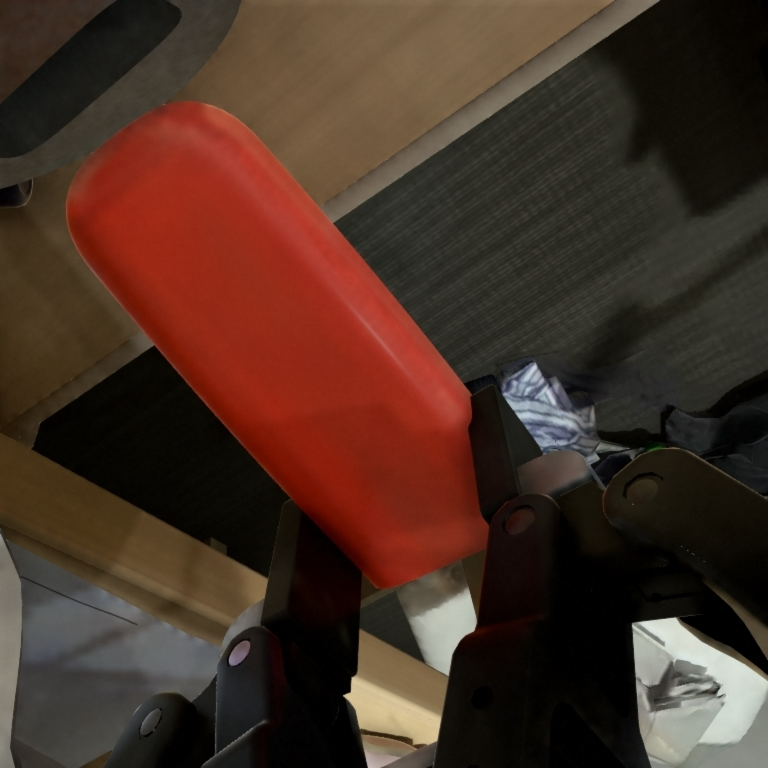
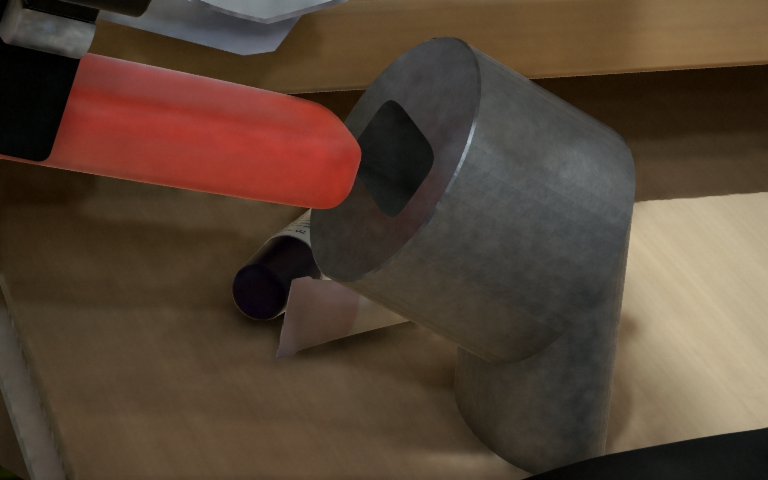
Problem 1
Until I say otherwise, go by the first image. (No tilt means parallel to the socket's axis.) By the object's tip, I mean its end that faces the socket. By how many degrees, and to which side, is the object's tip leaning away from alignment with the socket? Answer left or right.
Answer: 7 degrees, left
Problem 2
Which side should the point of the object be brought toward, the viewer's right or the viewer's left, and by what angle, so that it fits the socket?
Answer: The viewer's right, 7°
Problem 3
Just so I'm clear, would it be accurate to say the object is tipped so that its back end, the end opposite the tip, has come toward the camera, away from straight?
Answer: No
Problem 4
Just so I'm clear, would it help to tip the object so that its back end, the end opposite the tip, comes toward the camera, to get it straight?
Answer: Yes
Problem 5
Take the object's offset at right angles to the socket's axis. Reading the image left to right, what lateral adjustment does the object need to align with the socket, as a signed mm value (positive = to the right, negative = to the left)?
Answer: -0.9 mm
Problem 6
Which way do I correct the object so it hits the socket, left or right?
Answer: left
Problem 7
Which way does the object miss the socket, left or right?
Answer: right
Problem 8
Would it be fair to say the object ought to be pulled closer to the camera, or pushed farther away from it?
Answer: pulled
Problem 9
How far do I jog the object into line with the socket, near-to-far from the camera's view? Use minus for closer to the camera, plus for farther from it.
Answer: -6.0 mm
